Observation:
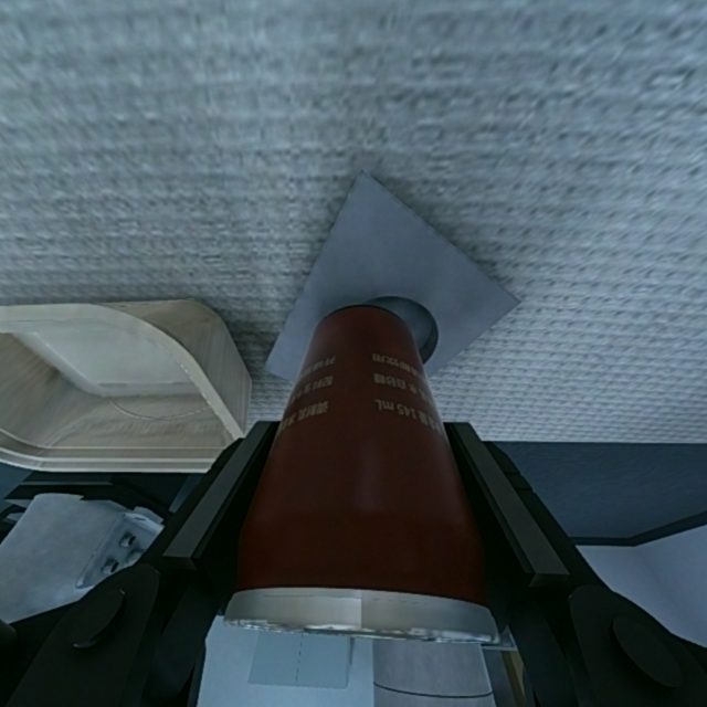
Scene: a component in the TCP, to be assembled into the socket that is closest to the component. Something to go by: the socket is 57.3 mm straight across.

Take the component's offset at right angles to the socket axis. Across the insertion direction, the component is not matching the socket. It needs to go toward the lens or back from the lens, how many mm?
Back from the lens, 6 mm.
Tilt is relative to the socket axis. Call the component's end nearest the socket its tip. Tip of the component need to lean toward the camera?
Yes
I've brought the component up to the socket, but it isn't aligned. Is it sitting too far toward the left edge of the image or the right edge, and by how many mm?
The left edge, 13 mm
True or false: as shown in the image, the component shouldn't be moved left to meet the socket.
True
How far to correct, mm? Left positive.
-13 mm
